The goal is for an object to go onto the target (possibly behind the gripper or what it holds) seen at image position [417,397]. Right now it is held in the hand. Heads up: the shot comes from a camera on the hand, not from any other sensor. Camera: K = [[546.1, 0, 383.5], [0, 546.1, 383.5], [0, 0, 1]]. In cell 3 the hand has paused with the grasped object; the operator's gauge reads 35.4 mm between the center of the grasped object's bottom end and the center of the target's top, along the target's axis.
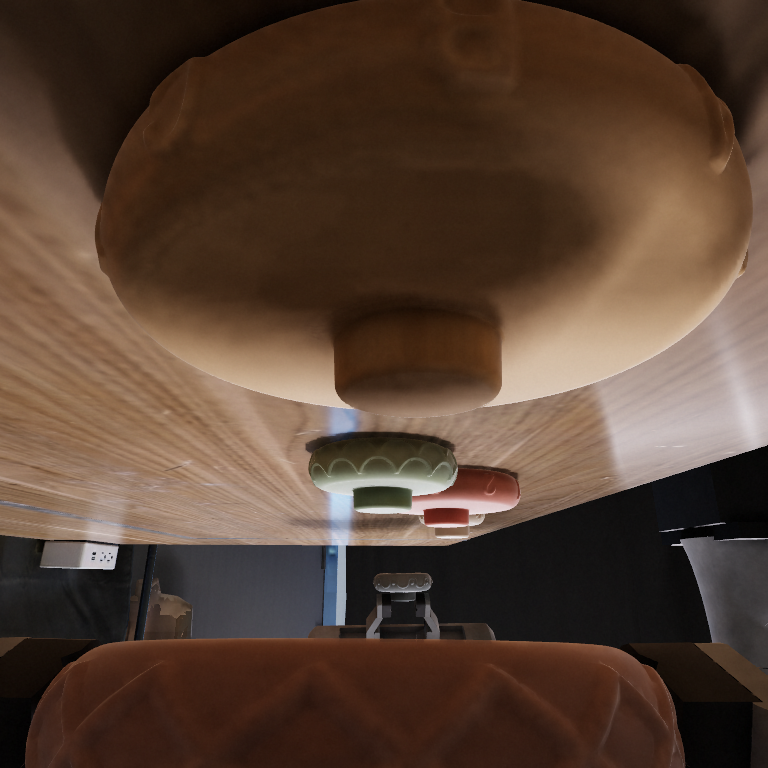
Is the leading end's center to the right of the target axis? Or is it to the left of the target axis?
Left
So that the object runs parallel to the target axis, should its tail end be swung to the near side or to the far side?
Far side
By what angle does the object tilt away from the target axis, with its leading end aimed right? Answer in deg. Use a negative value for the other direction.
0
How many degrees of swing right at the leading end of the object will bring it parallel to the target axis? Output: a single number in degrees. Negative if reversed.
0
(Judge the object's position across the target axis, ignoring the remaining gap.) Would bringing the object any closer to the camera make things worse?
No
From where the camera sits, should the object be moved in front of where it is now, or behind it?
in front
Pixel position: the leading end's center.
(363, 646)
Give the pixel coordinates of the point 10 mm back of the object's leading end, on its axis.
(361, 730)
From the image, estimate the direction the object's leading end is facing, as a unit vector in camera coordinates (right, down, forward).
[0.01, -0.89, 0.45]
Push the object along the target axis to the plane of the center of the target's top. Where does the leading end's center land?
(366, 404)
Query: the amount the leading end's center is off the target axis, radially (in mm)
8.8 mm
